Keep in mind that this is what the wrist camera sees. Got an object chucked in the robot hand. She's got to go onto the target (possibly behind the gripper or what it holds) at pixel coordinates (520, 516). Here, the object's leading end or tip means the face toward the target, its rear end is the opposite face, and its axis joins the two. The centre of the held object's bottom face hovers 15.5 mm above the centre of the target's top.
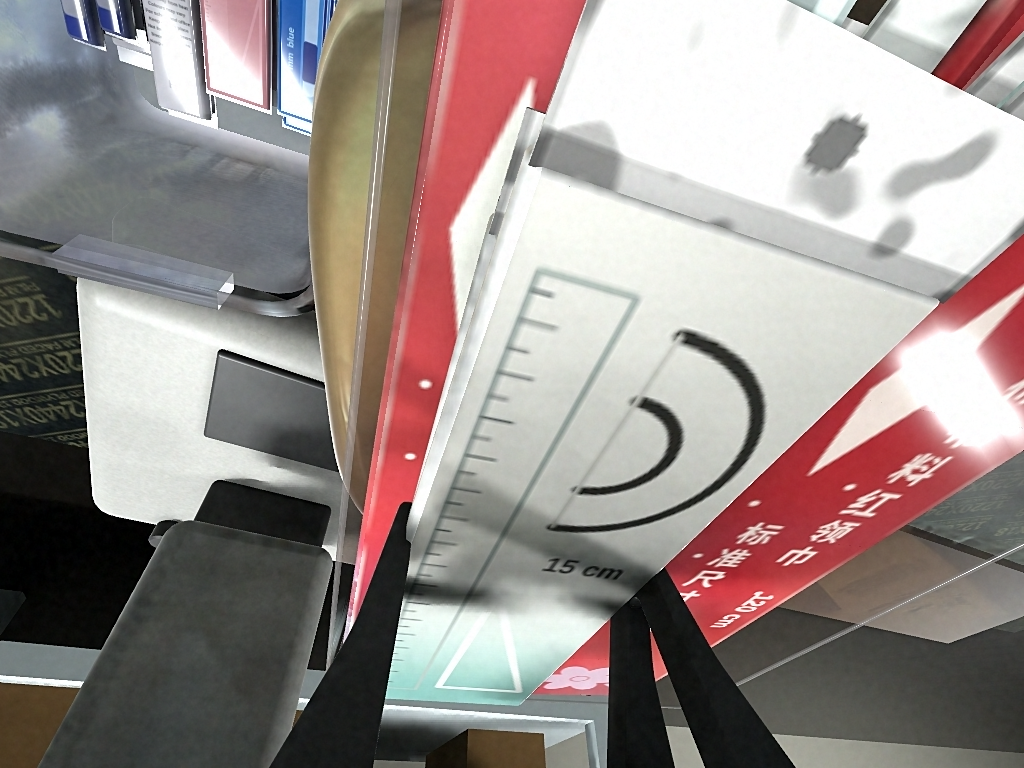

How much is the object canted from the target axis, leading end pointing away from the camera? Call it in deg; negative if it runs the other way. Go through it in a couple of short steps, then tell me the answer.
If it were straight, the object would be seen about 63° from end-on
It's seen about 61° from end-on
Its rear end leans 63 - 61 = 2° towards the camera, so its leading end points away from the camera
So: +2

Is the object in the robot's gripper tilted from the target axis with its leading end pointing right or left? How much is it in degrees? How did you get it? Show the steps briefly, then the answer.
Leading end at (521, 552)
10 mm back along its center line: (523, 589)
If it were straight, that would be at (523, 590)
The difference has a component of 0.5 px right
At about 4.0 px/mm, that's 0.5 / 4.0 = 0.1 mm
Its rear end leans asin(0.1 / 10) = 1° that way, so its leading end points left
So: 1° left

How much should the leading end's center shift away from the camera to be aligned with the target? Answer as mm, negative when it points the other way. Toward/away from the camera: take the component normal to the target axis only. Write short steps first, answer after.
Leading end at (521, 552), target at (520, 516)
Gap along the axis ≈ 15.5 mm
Pushed straight on, it lands at (519, 501)
Its miss has a component of 15.0 px towards the camera
Scale that way ≈ 1.84 px/mm
Offset = 15.0 / 1.84 = 8.2 mm
So: +8.2

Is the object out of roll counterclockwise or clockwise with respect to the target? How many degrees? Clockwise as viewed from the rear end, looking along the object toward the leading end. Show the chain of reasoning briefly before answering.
Across its leading end, its midline runs from (401, 536) to (628, 566)
Matched to the target, that would run from (400, 538) to (629, 564)
So it's rolled about 2° clockwise
So: 2° clockwise

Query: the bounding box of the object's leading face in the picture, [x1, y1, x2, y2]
[358, 138, 908, 681]

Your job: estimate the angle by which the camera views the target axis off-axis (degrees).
59

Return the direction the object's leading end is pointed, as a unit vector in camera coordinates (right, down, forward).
[-0.04, -0.66, 0.75]

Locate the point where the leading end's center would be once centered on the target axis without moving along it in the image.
(522, 566)
